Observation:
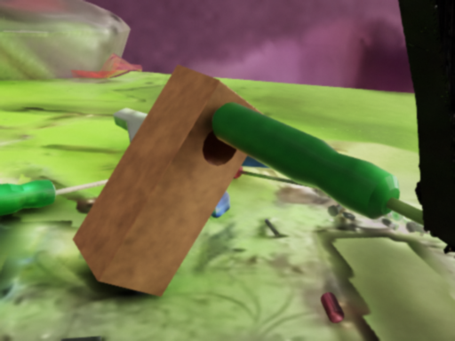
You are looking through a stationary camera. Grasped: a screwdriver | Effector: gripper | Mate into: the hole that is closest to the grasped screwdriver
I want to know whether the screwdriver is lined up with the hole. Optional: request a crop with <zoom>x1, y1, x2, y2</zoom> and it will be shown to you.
<zoom>160, 40, 330, 210</zoom>
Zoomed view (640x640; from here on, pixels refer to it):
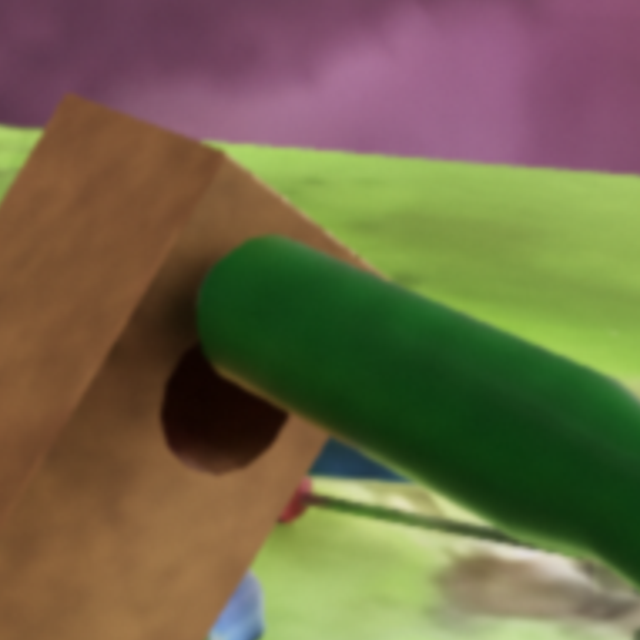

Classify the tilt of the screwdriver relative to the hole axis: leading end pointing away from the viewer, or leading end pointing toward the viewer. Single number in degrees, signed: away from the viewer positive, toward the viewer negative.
-1

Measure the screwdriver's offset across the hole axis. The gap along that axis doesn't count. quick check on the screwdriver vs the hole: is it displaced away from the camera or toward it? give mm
toward the camera, 7 mm

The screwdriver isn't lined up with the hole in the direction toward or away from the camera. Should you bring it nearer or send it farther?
Farther
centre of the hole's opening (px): (229, 401)
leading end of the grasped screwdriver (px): (234, 296)
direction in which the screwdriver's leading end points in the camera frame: [-0.57, -0.36, 0.74]
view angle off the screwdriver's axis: 39°

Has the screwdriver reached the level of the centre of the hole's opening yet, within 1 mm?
yes
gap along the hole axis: 1 mm
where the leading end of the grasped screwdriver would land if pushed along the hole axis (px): (231, 294)
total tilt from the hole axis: 1°
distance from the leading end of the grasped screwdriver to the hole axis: 13 mm
